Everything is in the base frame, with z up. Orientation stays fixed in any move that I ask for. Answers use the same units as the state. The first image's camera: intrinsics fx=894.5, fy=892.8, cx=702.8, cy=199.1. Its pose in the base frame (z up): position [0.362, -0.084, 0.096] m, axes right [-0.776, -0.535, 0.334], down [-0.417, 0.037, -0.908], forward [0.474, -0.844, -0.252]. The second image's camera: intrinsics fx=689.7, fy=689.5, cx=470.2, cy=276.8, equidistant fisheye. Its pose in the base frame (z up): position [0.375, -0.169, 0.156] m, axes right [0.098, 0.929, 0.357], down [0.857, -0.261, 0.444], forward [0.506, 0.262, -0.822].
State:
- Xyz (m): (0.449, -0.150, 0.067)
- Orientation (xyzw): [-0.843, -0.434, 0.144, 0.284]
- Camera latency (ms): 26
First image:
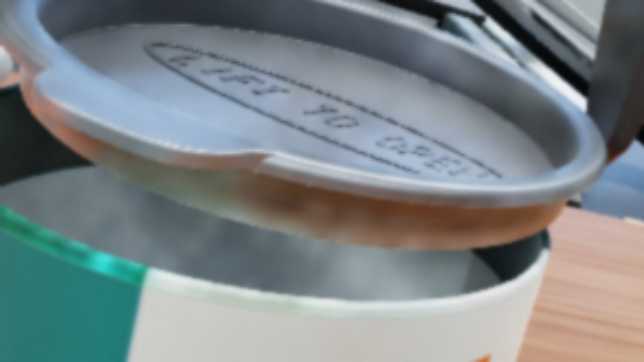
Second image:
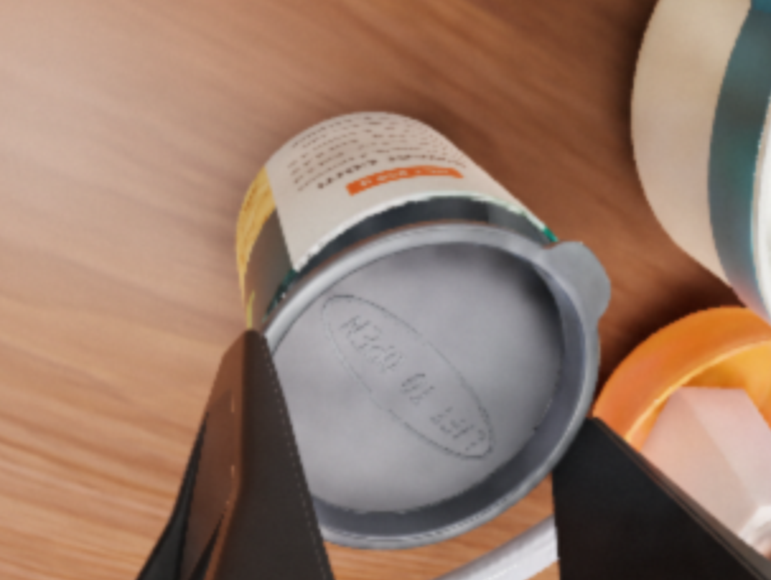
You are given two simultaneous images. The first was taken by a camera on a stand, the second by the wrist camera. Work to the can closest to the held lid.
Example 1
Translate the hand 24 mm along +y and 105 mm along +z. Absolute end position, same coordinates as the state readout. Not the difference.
(0.449, -0.126, 0.172)
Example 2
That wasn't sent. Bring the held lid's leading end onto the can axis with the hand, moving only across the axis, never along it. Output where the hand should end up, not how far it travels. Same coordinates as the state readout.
(0.448, -0.146, 0.067)
